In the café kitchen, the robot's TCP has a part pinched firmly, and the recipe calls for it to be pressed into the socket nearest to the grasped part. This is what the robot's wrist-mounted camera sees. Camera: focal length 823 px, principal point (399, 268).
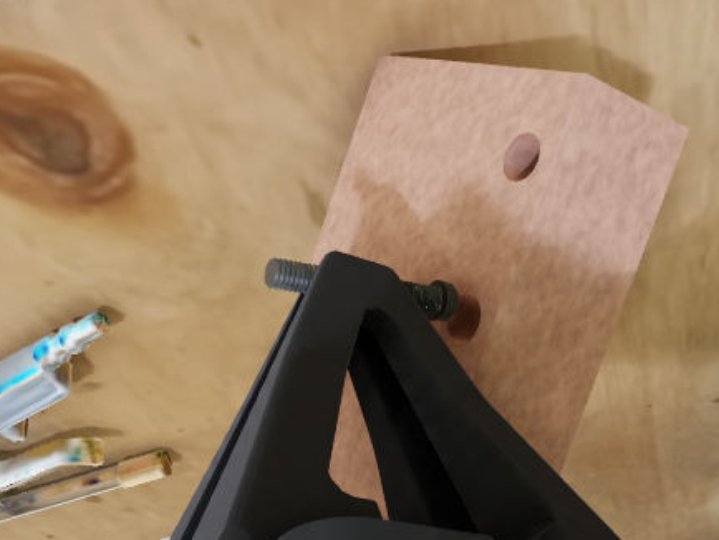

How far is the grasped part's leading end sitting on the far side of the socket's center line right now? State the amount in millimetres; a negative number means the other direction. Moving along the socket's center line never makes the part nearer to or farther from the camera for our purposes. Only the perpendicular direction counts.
2.6
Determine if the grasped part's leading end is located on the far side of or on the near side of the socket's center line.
far side
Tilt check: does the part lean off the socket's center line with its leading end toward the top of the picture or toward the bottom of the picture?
up
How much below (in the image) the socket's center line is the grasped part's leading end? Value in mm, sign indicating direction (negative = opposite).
-2.4
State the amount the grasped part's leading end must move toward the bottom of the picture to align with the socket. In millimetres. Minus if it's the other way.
2.4
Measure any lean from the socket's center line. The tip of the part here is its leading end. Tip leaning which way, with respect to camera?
Toward the camera.
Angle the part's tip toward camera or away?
away
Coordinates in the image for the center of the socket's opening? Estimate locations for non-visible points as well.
(463, 318)
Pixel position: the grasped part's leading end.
(450, 303)
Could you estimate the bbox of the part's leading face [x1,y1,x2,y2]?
[438, 283, 463, 323]
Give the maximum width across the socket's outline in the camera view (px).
51 px
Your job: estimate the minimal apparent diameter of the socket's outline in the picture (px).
33 px
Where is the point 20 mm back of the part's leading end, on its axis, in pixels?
(368, 289)
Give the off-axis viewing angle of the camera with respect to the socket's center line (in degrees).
49.8 degrees
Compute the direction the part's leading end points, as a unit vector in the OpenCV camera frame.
[0.83, 0.16, 0.53]
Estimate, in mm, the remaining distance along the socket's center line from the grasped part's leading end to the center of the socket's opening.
2.2 mm
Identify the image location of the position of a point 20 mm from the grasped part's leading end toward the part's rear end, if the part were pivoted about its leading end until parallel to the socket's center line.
(373, 282)
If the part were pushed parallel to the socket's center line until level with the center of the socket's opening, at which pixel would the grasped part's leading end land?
(458, 305)
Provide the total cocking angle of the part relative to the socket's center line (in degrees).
5.1 degrees
